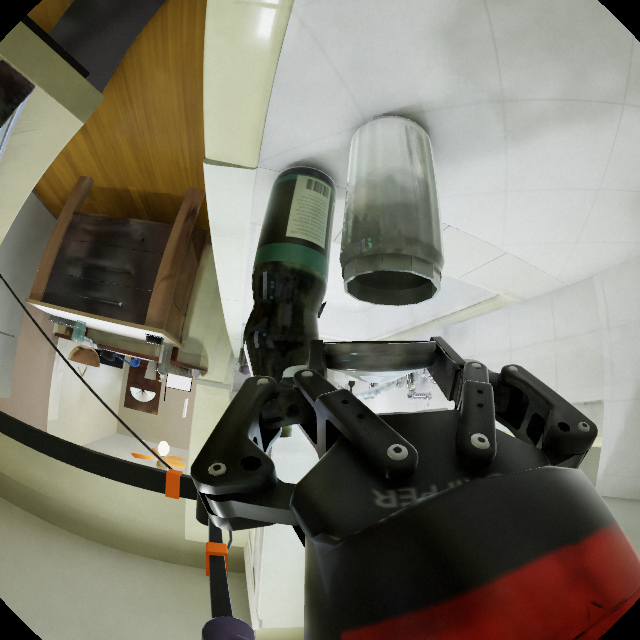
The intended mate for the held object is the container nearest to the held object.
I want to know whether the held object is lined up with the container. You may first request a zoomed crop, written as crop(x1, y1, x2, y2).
crop(280, 200, 490, 410)
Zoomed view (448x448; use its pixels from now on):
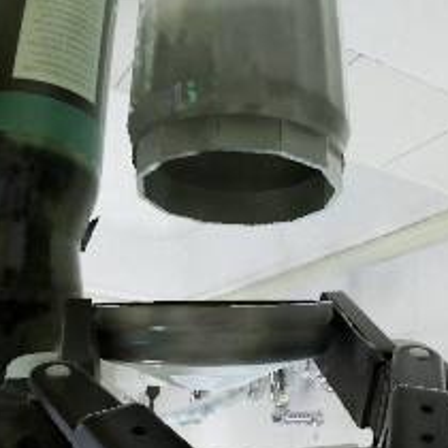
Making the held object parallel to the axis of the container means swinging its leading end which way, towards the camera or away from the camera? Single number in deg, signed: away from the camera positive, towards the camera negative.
+13
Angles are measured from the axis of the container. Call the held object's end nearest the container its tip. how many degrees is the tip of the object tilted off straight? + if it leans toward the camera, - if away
+13°
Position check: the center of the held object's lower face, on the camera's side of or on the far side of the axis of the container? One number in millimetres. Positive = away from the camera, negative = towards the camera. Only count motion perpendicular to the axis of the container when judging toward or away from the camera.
-3.4
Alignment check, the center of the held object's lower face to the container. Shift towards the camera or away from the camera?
away
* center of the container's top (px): [237, 194]
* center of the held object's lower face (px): [207, 302]
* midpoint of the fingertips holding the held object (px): [203, 317]
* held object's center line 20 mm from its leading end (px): [207, 375]
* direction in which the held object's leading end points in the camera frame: [-0.01, -1.00, 0.05]
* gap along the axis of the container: 33.3 mm
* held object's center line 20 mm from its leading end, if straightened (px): [201, 375]
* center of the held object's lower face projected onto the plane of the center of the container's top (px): [214, 188]
